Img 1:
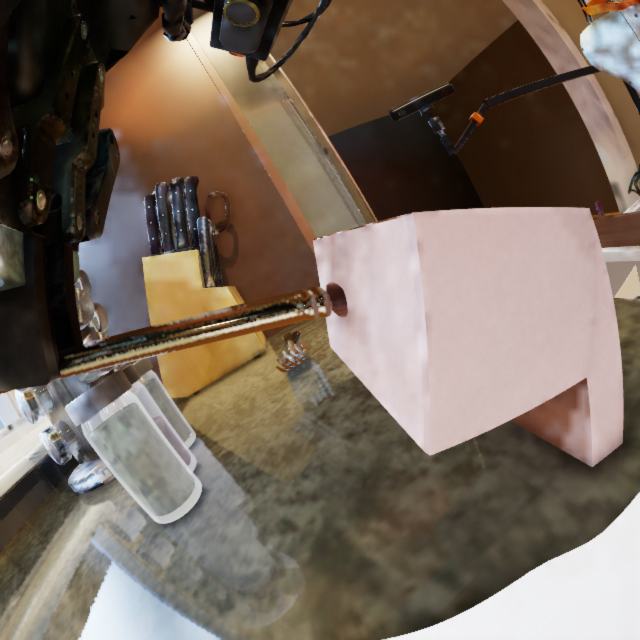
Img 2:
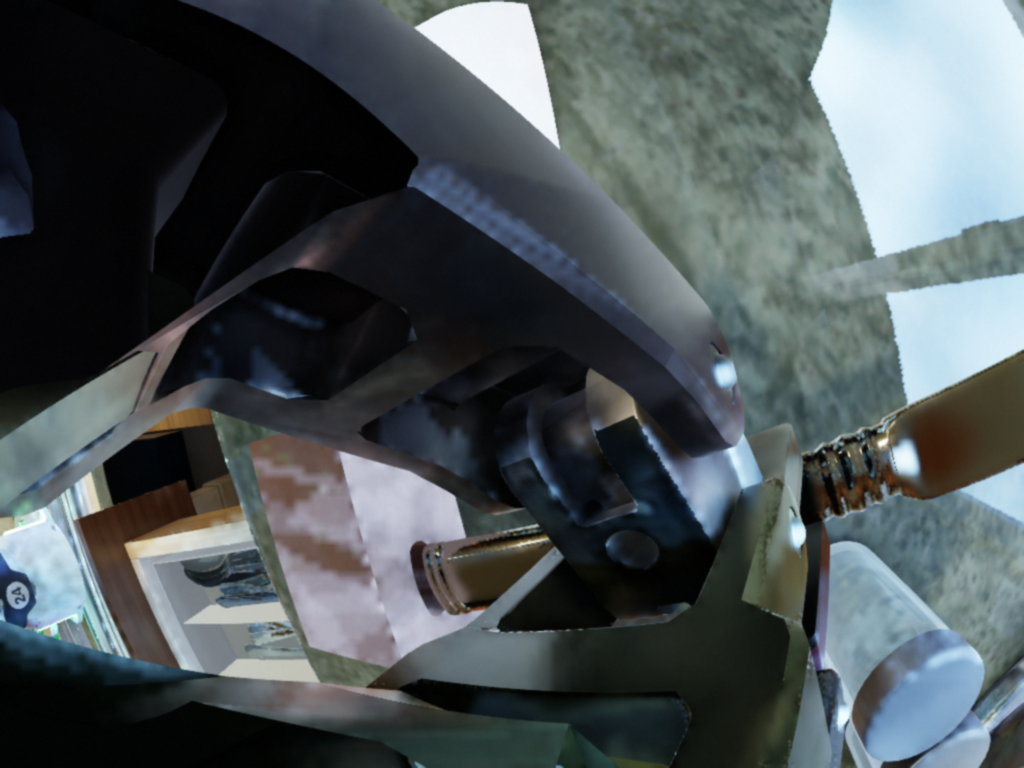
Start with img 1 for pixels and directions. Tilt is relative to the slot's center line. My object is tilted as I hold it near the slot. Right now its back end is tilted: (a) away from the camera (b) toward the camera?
b
